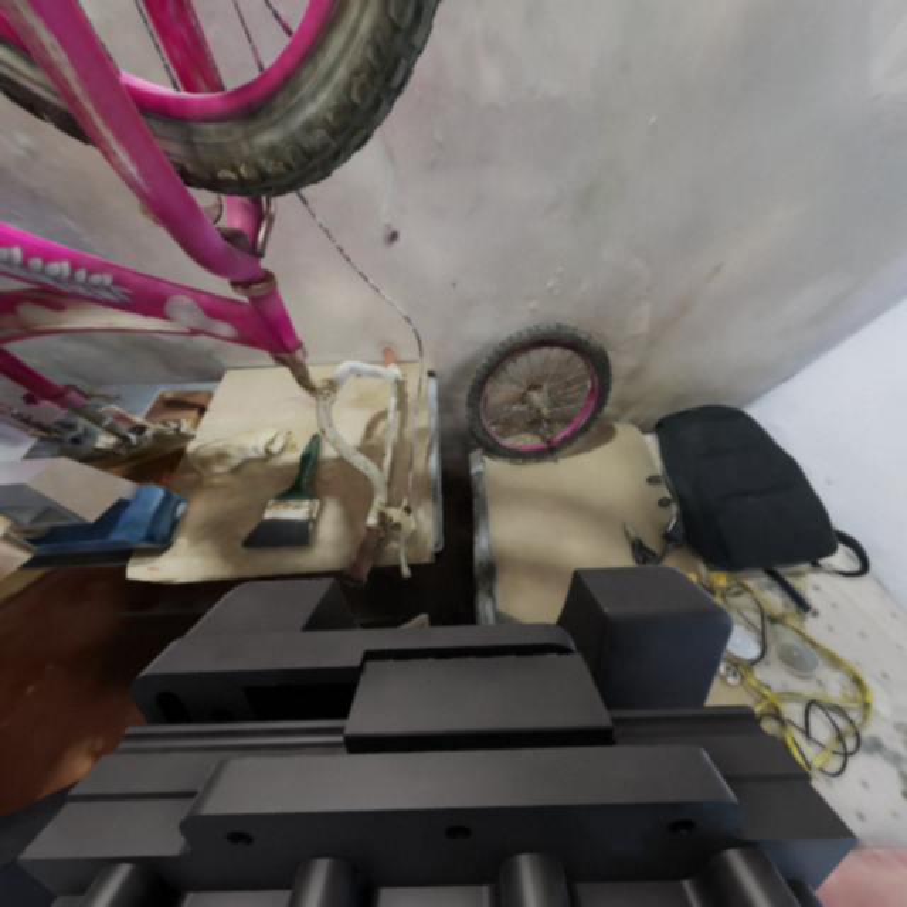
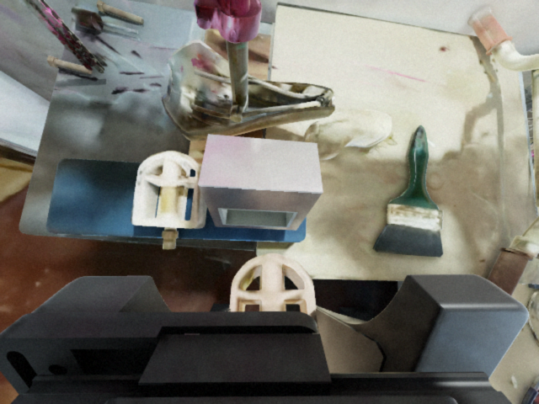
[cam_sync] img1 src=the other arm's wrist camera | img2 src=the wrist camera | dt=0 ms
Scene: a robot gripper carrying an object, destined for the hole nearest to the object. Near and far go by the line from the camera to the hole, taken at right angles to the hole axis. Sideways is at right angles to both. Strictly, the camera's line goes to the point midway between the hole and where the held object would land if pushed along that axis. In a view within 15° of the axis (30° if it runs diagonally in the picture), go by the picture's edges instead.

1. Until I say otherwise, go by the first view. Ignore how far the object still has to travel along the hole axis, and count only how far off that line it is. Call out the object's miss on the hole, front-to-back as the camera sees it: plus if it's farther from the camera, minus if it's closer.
-13 mm
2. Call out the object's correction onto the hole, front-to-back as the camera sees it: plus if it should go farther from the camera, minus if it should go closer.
+13 mm
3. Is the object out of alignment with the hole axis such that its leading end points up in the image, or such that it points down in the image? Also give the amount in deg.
down, 5°
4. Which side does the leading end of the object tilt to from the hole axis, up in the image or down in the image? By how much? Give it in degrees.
down, 5°
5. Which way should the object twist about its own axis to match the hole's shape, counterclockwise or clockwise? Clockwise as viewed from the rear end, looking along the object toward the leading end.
clockwise
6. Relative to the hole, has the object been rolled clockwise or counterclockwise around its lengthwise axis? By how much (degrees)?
counterclockwise, 6°
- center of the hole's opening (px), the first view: (36, 514)
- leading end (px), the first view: (13, 538)
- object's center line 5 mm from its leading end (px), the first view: (8, 541)
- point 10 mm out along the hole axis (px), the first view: (27, 520)
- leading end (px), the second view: (271, 259)
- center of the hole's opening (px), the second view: (257, 218)
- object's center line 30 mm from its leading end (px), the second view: (272, 298)
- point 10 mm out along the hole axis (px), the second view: (256, 229)
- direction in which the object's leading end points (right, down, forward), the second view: [-0.01, -0.85, 0.53]
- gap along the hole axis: 36 mm
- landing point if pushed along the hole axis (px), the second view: (272, 219)
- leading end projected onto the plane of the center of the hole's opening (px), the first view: (46, 512)
